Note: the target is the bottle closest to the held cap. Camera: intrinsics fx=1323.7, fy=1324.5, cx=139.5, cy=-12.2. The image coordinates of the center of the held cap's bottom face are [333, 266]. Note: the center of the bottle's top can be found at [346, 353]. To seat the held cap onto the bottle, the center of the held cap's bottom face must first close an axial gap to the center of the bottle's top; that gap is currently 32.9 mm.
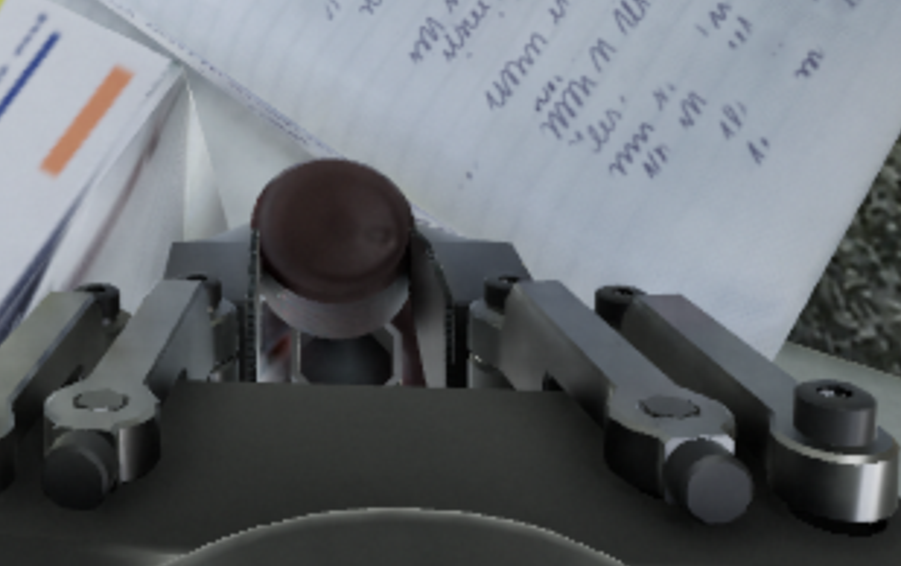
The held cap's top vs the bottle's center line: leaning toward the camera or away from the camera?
away
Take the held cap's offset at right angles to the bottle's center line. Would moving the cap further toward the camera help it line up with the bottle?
Yes
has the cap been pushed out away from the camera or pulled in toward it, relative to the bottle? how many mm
pushed out away from the camera, 5.0 mm
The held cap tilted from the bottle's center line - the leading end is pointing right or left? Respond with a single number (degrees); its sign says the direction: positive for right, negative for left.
-1
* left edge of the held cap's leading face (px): [254, 263]
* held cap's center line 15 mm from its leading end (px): [334, 224]
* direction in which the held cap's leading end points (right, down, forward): [0.10, 0.63, 0.77]
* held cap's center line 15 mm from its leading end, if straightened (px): [333, 234]
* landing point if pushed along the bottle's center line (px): [334, 327]
